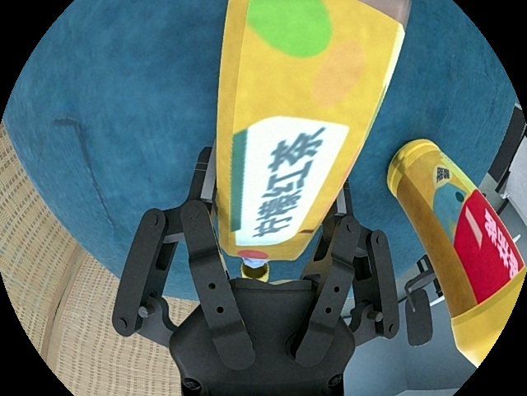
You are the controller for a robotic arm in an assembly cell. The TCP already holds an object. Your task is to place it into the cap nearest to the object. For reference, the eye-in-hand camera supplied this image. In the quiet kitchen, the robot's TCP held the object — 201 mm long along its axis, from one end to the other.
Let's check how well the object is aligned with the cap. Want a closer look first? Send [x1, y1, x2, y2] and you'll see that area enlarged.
[200, 200, 310, 310]
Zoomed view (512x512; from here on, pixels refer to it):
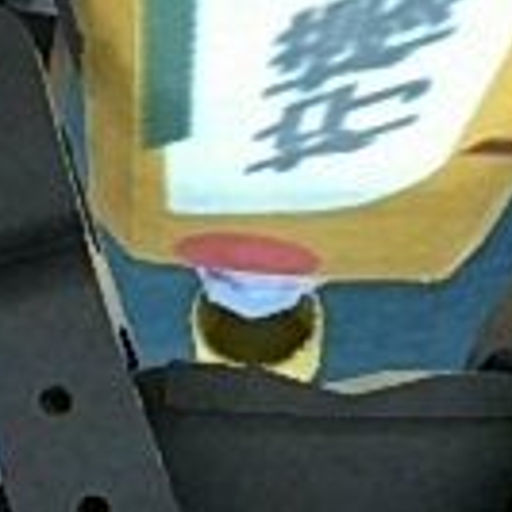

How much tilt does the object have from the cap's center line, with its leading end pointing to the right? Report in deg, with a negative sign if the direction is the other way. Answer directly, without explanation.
-8

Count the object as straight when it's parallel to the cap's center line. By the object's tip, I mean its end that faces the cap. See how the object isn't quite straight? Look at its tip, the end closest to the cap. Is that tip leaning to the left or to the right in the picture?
Left

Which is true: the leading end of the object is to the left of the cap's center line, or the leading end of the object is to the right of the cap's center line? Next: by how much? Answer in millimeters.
0.3 mm right

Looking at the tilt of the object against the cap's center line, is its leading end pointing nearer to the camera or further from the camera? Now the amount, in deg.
3° further

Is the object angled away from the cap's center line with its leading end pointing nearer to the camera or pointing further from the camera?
further

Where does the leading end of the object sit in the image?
(253, 265)

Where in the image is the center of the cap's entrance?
(256, 314)

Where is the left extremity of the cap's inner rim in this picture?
(198, 317)

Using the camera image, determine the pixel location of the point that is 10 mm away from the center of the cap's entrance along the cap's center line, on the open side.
(254, 293)

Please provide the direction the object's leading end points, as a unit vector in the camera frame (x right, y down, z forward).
[-0.15, 0.70, 0.70]

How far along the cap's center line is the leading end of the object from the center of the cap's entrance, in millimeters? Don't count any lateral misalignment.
21.3 mm

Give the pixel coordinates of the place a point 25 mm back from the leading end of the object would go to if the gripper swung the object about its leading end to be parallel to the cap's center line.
(248, 198)

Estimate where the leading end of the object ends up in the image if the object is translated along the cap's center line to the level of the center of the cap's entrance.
(257, 311)
